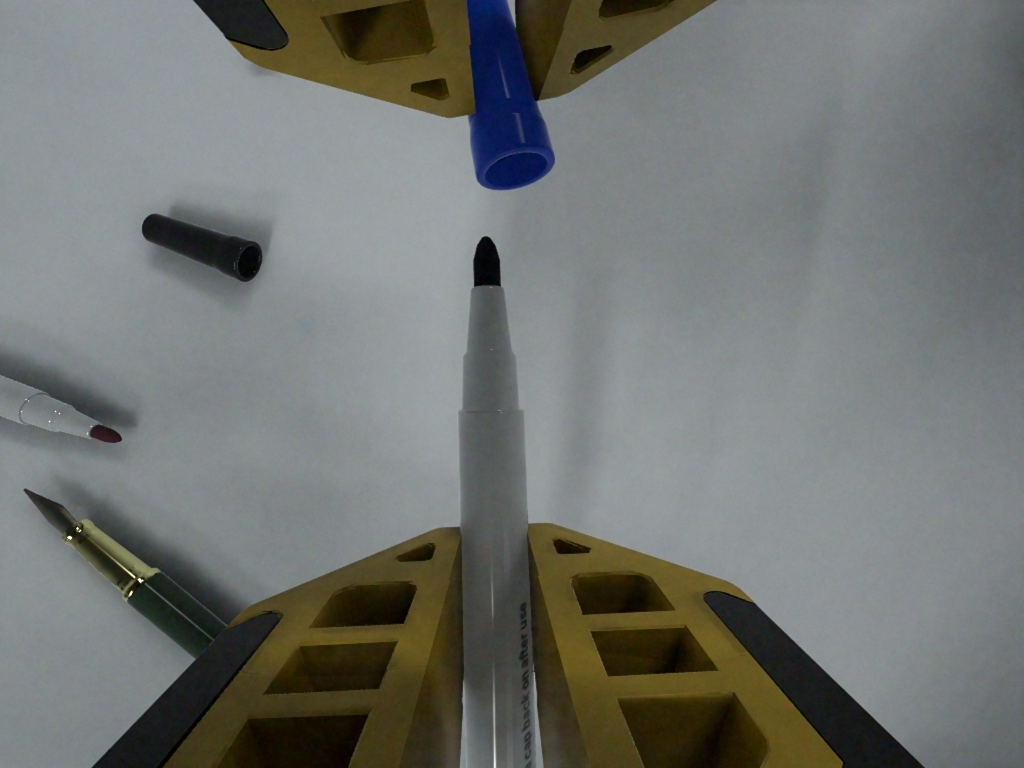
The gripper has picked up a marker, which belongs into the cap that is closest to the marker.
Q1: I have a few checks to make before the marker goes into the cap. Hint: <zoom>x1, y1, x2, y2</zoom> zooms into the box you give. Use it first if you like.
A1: <zoom>360, 150, 660, 450</zoom>
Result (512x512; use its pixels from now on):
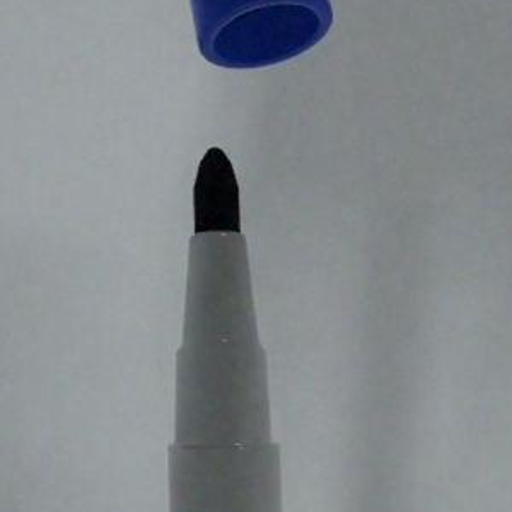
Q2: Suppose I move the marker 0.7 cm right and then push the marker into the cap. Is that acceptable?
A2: Not yet. Swing the marker's tail end 11.1° right and 6.1° to the near side, pivoting on its leading end. Then make that move, and guide it straight in.
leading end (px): (214, 148)
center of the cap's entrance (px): (266, 35)
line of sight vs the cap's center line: 63.3°
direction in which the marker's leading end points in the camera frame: [-0.03, -1.00, -0.04]
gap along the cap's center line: 1.0 cm
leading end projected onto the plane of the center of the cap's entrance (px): (192, 48)
